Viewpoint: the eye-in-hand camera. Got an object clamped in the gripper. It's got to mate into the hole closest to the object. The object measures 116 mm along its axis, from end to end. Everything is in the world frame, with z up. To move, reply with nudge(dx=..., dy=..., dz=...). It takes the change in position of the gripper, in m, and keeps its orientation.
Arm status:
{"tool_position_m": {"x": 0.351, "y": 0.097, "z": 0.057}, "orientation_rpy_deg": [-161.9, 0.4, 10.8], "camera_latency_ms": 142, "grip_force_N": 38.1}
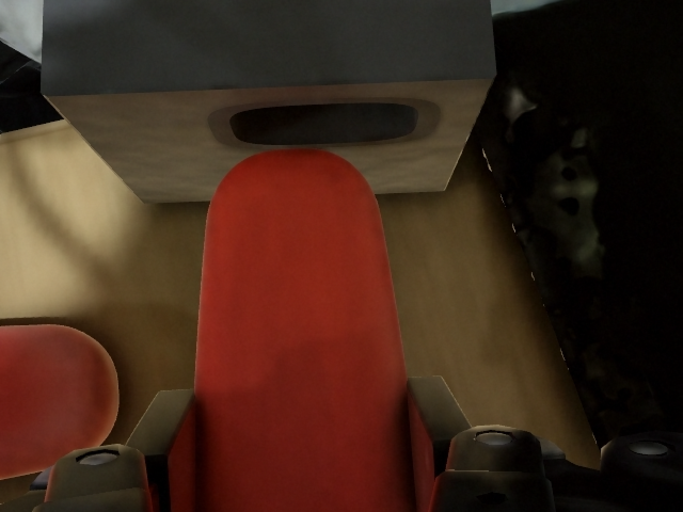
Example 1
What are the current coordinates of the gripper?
{"x": 0.351, "y": 0.097, "z": 0.057}
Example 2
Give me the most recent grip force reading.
38.1 N
